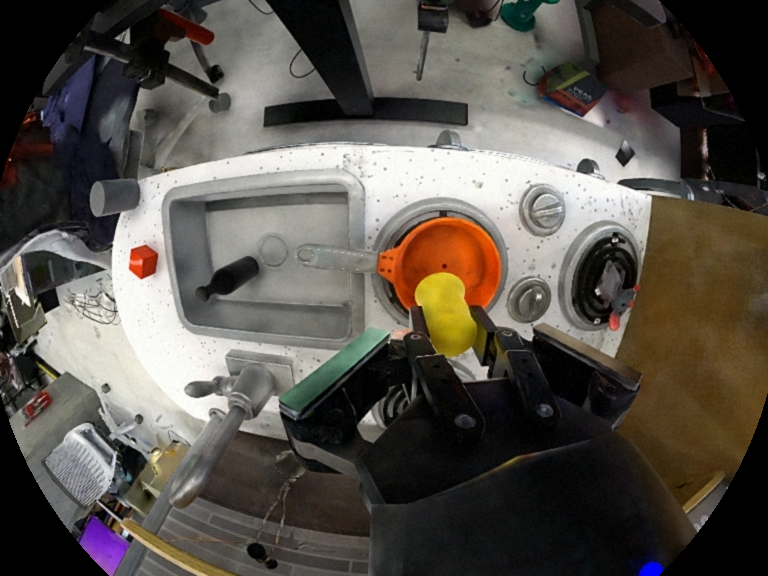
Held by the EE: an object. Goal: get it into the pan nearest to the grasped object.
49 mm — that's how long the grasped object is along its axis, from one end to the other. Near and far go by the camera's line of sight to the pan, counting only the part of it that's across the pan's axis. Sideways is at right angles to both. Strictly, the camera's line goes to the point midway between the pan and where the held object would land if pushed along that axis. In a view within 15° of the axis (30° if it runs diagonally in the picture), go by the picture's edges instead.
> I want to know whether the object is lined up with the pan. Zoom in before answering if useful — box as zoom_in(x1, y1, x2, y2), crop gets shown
zoom_in(320, 110, 540, 330)
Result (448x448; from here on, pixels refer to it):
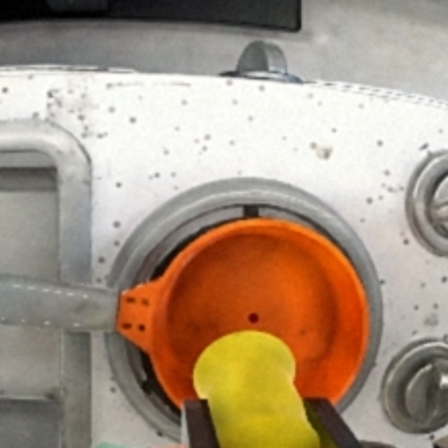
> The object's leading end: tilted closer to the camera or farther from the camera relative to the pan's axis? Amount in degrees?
closer, 15°
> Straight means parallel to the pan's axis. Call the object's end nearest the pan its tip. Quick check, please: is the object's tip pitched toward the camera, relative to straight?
Yes
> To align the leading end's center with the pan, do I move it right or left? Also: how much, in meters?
right, 0.012 m
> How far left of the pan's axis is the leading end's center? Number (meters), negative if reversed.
0.012
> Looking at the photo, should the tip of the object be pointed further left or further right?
It should be pointed further left.
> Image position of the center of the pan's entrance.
(261, 333)
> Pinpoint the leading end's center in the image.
(244, 374)
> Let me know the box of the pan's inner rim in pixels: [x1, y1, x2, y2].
[154, 226, 361, 430]
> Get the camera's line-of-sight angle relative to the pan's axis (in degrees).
19°
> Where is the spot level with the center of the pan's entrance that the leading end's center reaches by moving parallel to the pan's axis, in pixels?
(231, 344)
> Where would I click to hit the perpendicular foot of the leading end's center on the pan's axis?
(280, 361)
